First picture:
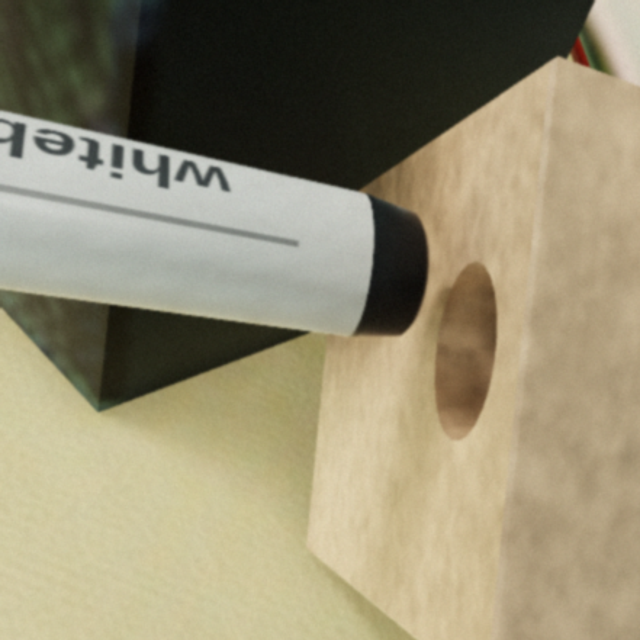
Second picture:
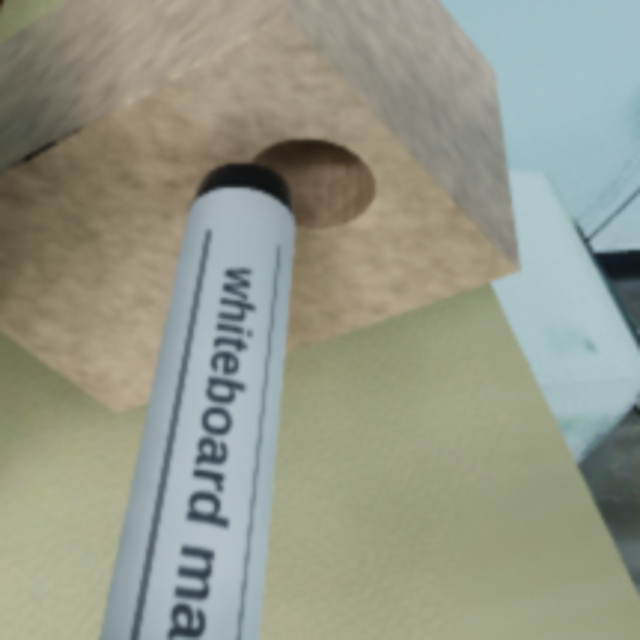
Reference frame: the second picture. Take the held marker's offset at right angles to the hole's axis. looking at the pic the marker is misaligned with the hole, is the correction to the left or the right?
to the right

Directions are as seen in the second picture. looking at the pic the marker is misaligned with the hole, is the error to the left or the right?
to the left

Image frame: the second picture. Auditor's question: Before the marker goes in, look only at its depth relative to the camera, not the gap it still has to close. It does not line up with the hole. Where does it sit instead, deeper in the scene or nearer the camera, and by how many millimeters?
Nearer the camera, 2.2 mm
